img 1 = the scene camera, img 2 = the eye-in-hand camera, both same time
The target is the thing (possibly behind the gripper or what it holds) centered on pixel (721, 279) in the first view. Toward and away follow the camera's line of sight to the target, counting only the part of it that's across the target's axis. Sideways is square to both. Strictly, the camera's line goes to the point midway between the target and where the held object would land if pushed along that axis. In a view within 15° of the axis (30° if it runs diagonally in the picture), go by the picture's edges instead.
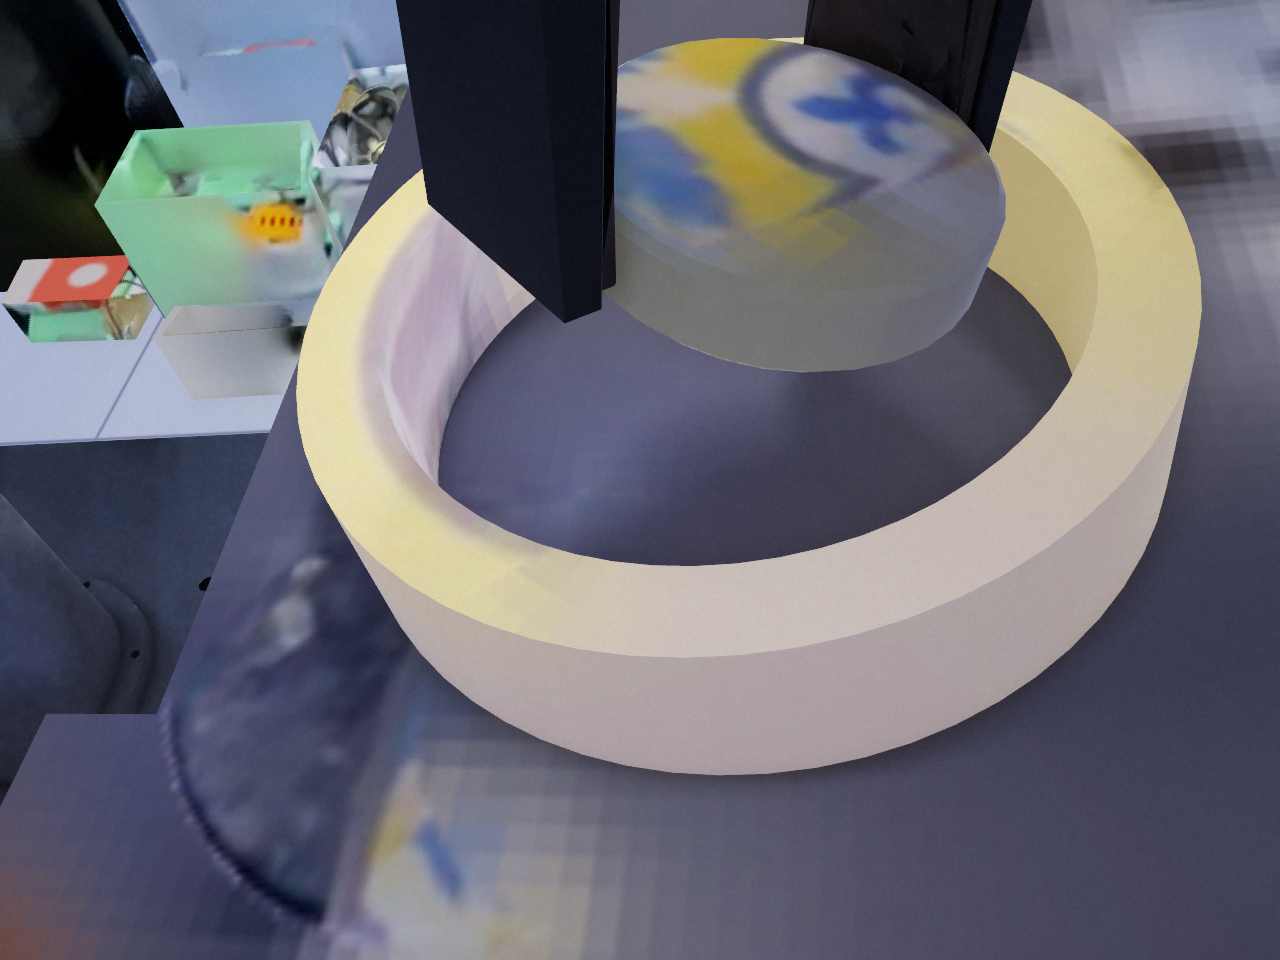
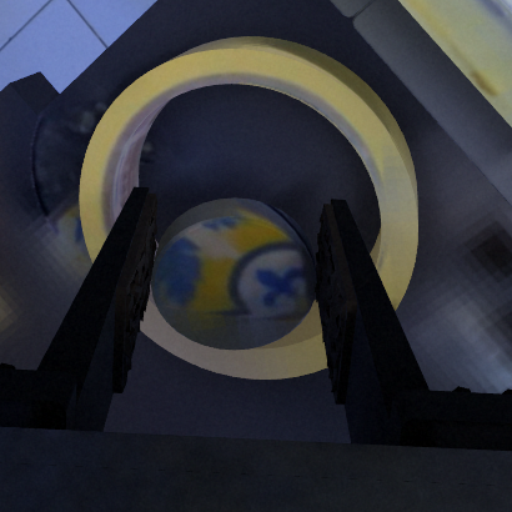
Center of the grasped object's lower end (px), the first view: (768, 239)
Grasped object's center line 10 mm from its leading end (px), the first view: (788, 159)
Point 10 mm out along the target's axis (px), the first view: (709, 208)
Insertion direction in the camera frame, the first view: [0.18, 0.64, 0.74]
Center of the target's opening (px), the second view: (239, 220)
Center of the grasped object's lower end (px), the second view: (235, 261)
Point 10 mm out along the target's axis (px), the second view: (230, 235)
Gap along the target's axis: 9.0 mm
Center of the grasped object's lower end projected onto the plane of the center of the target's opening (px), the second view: (243, 246)
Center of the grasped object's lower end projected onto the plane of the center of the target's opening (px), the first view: (777, 302)

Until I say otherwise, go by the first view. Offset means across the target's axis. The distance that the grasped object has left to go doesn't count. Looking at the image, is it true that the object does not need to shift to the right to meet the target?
Yes

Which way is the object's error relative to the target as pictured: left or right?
Right

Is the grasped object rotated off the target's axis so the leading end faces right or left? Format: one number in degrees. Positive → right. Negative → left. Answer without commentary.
-17

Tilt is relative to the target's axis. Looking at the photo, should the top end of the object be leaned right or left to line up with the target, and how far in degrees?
Left, 17°

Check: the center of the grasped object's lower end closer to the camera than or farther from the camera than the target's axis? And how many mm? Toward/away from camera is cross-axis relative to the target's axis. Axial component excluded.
5.6 mm closer
